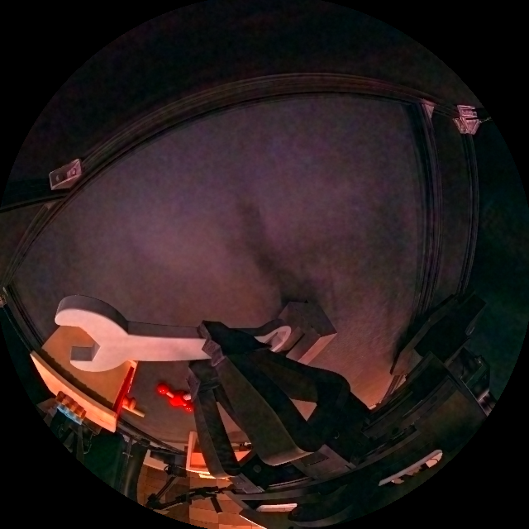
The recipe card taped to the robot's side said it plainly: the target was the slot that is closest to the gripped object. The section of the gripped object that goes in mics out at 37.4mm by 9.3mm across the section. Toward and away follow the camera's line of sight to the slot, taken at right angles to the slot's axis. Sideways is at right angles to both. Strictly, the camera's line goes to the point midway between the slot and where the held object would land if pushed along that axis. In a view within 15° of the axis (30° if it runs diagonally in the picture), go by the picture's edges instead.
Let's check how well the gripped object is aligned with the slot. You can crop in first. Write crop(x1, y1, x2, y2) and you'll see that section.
crop(100, 220, 350, 470)
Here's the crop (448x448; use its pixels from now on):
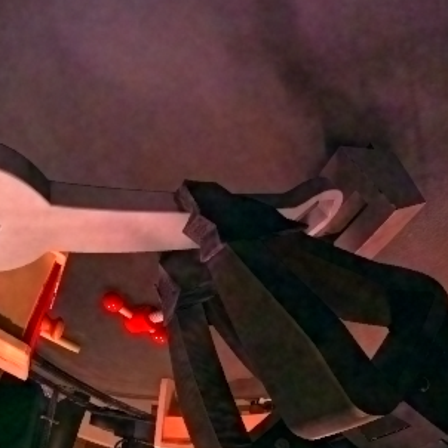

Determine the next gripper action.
Tilt the gripped object's rear end 3° away from the camera, pivoting on its leading end. Roll it 4° clockwise, as seen from its rear end. Move the gripped object 7.6 mm down in the image. Then slide it straight in.

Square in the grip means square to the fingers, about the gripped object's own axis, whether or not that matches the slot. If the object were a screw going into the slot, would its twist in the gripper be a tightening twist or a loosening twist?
It would be a loosening twist of 3 degrees.
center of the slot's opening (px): (339, 222)
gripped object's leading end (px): (328, 209)
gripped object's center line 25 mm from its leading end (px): (297, 213)
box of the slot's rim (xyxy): [313, 189, 368, 252]
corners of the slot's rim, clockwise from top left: (355, 189), (368, 204), (324, 252), (313, 237)
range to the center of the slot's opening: 17.9 cm
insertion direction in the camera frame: [0.69, 0.21, 0.69]
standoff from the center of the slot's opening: 7.3 mm
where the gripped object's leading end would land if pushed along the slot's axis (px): (337, 208)
